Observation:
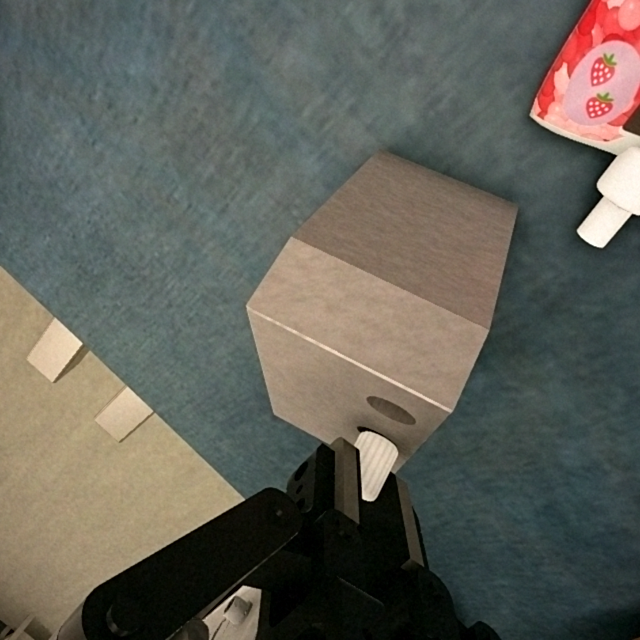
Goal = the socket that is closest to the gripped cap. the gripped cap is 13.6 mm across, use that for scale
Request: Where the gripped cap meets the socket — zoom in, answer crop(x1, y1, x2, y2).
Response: crop(320, 400, 420, 500)
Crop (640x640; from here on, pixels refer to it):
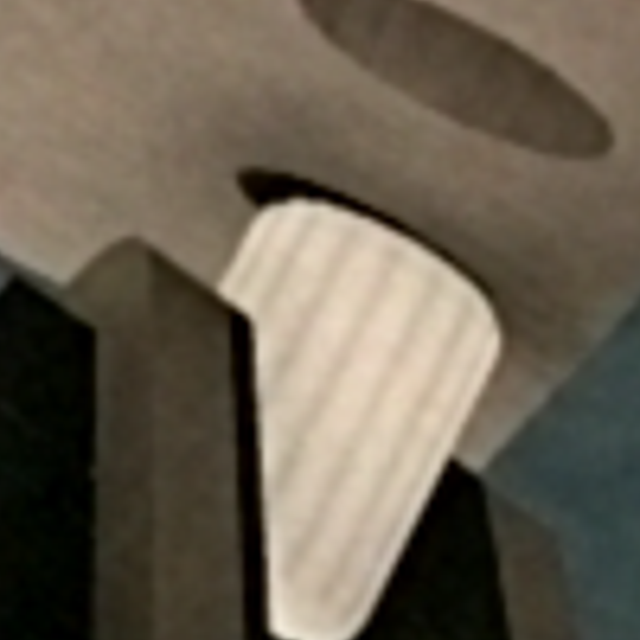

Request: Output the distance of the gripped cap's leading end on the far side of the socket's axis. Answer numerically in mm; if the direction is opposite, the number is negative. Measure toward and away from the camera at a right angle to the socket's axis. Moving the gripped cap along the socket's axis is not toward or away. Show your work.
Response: Leading end at (387, 261), socket at (363, 242)
Gap along the axis ≈ 0.4 mm
Pushed straight in, it lands at (391, 253)
Its miss has a component of 3.0 px toward the camera
Scale that way ≈ 4.54 px/mm
Offset = 3.0 / 4.54 = 0.7 mm
Answer: -0.7

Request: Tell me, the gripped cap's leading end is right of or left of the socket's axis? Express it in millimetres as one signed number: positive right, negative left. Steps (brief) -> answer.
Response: Leading end at (387, 261), socket at (363, 242)
Gap along the axis ≈ 0.4 mm
Pushed straight in, it lands at (391, 253)
Its miss has a component of 30.7 px right
Scale that way ≈ 19.99 px/mm
Offset = 30.7 / 19.99 = 1.5 mm
Answer: 1.5

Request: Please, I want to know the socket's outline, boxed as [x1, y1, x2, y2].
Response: [234, 168, 494, 315]

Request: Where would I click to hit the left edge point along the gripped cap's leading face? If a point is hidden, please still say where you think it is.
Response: (268, 196)

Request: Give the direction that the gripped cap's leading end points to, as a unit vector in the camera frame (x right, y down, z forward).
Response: [0.49, -0.78, 0.39]

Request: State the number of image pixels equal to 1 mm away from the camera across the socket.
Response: 4.5
